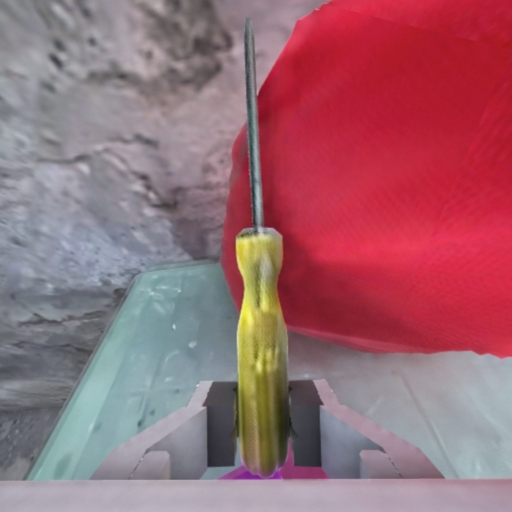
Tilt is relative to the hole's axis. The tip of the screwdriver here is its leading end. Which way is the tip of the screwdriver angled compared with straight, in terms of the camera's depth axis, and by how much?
Away from the camera, 22°

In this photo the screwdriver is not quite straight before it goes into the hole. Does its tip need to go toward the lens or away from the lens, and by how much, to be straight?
Toward the lens, 22°

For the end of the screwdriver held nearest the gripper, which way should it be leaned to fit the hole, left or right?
left

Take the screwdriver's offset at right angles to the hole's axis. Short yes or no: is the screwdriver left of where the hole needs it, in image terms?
No

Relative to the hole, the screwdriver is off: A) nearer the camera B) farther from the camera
A

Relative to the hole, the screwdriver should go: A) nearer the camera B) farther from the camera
B

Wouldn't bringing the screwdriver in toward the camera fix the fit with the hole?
No
